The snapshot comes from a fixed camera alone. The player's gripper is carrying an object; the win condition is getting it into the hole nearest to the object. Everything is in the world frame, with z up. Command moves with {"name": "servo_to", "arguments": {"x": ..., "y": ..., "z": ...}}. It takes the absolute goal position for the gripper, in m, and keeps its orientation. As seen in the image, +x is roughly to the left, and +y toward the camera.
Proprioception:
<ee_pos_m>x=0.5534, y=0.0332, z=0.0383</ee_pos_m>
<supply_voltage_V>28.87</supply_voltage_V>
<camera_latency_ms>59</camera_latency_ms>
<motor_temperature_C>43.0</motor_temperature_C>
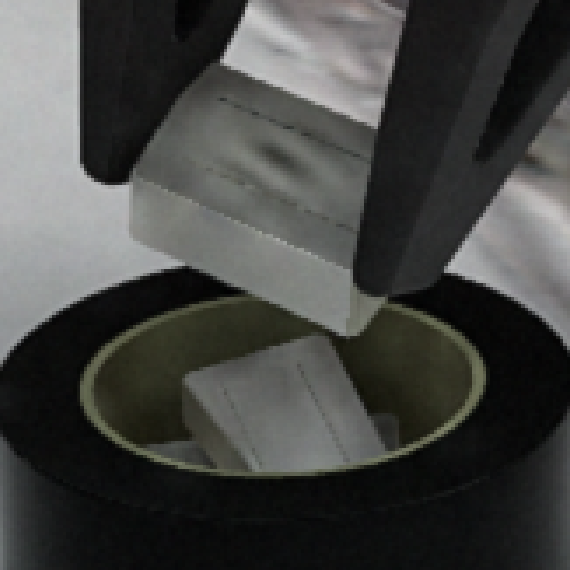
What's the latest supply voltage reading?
28.87 V

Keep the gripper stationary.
{"name": "servo_to", "arguments": {"x": 0.5534, "y": 0.0332, "z": 0.0383}}

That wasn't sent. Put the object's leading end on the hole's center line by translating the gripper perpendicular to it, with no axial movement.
{"name": "servo_to", "arguments": {"x": 0.5534, "y": 0.0327, "z": 0.0383}}
